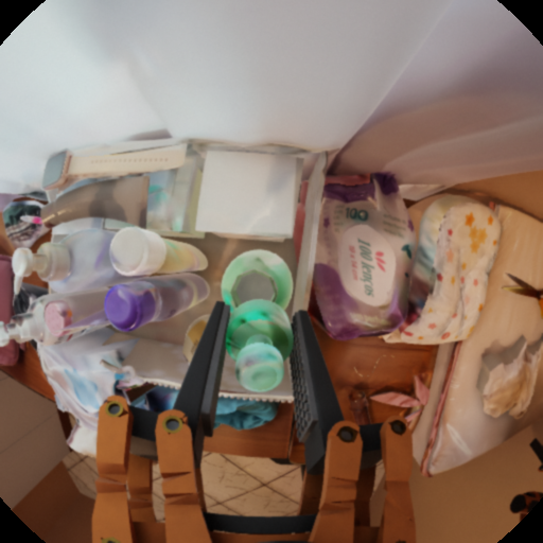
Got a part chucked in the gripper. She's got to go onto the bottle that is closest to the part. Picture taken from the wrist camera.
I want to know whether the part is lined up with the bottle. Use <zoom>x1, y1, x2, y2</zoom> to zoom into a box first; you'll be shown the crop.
<zoom>180, 230, 350, 400</zoom>
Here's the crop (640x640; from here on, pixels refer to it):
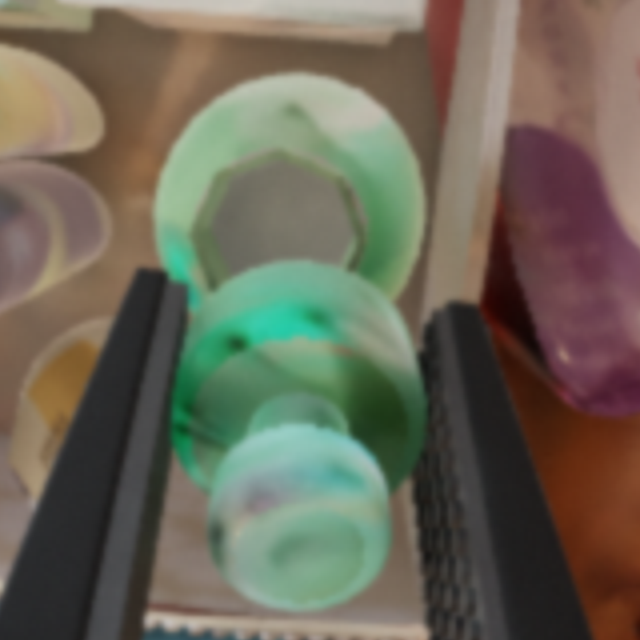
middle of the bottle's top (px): (278, 238)
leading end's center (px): (298, 368)
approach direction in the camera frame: [0.00, -0.03, 1.00]
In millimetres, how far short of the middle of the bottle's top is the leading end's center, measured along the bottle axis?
Can't tell exactly when looking along the axis: roughly 9 to 24 mm. A look from the side would help.
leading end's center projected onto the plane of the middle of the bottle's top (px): (302, 343)
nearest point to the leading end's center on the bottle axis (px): (271, 251)
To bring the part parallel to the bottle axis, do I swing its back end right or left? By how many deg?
2 degrees left
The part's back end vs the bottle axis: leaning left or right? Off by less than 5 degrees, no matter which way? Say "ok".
ok
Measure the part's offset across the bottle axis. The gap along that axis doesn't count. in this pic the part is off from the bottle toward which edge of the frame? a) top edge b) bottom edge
b
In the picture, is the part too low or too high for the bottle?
It's too low in the picture.
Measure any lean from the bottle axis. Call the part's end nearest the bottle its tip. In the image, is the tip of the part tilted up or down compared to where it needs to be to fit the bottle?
up
